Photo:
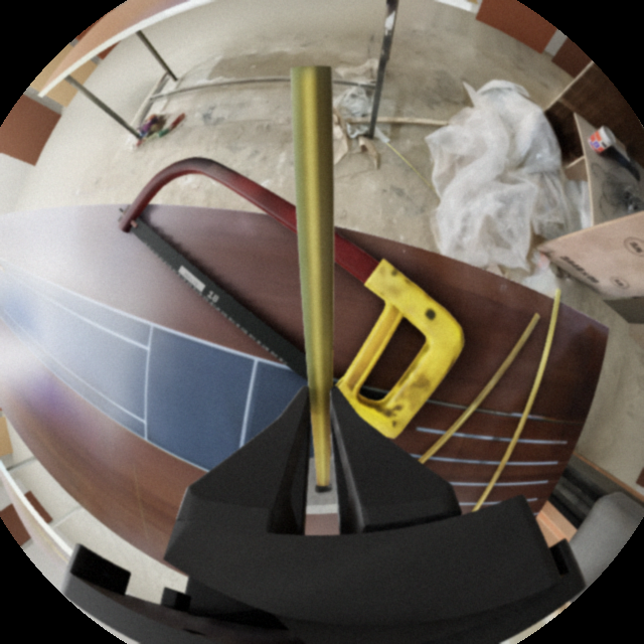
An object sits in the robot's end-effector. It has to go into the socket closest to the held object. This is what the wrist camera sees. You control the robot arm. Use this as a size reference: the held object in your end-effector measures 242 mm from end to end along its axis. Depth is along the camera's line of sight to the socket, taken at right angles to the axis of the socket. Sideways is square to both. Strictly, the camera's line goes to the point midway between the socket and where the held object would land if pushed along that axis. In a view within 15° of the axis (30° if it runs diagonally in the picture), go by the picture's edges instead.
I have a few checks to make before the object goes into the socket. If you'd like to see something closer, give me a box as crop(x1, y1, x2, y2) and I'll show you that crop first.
crop(250, 420, 360, 530)
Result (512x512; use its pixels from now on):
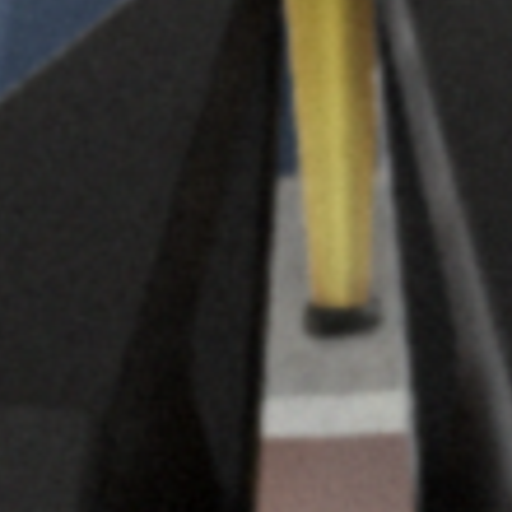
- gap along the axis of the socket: 13.6 mm
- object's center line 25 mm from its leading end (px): (338, 249)
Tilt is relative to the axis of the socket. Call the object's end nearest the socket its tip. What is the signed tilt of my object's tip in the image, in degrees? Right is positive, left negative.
-7°
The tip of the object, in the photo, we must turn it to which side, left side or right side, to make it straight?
right
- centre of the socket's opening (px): (343, 314)
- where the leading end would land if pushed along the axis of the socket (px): (356, 327)
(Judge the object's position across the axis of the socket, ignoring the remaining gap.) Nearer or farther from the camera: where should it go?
farther
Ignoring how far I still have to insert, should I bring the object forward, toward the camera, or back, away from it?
I should bring it back.
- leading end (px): (340, 294)
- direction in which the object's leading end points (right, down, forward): [0.01, 0.80, 0.59]
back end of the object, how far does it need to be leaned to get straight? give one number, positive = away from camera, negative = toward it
+15°
